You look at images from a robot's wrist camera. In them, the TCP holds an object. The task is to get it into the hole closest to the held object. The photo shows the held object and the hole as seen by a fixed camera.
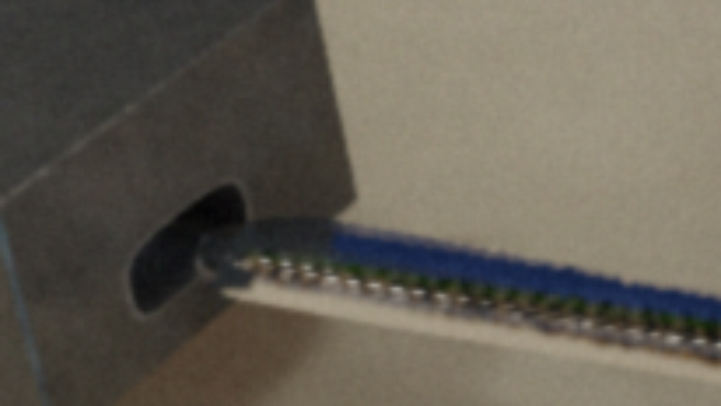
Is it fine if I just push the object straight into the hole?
Not yet. Swing the object's tail end 6 deg up in the image and 4 deg closer to the camera, pivoting on its leading end. Move the object 3.9 mm closer to the camera. Then guide it straight in.
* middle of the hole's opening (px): (189, 245)
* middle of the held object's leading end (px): (215, 244)
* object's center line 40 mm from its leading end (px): (579, 313)
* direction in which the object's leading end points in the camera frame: [-0.78, -0.16, 0.60]
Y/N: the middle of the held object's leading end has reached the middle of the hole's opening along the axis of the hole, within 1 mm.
yes
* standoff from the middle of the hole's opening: 0.5 mm
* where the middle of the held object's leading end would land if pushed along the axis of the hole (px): (211, 244)
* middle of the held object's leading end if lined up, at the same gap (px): (192, 245)
